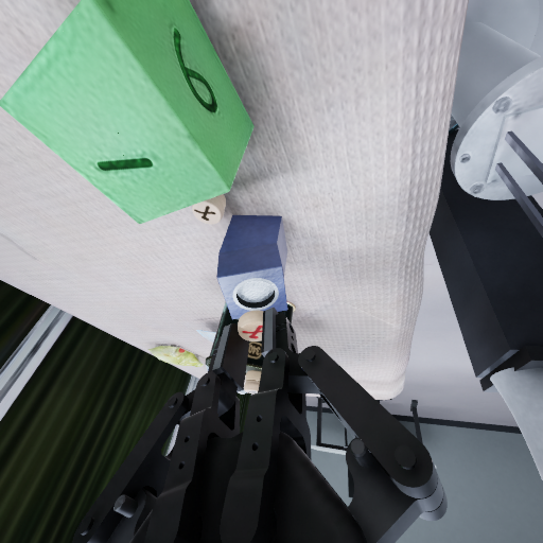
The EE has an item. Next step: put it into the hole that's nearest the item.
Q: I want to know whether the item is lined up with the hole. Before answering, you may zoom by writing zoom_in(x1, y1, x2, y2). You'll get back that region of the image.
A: zoom_in(200, 250, 310, 360)
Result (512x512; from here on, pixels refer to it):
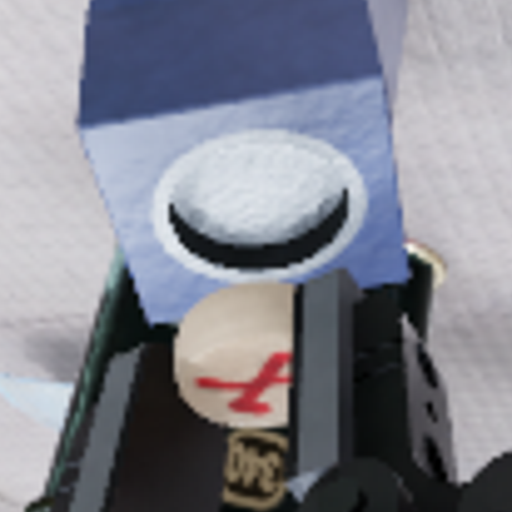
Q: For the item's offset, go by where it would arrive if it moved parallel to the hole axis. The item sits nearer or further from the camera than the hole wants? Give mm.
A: Further, 3 mm.
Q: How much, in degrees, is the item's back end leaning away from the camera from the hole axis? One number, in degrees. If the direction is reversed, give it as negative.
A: 3
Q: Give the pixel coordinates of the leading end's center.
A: (259, 326)
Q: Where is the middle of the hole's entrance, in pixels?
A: (260, 210)
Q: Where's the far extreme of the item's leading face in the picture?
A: (263, 372)
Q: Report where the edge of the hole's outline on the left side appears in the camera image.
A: (169, 219)
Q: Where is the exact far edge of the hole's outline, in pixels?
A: (264, 271)
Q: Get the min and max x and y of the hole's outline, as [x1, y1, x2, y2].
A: [168, 143, 349, 271]
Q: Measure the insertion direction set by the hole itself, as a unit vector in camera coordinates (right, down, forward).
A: [-0.11, -0.64, 0.76]
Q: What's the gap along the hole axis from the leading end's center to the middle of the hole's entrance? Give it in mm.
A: 20 mm
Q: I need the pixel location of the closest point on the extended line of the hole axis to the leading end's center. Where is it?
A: (268, 310)
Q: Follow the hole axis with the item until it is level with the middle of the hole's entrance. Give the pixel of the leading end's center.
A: (251, 226)
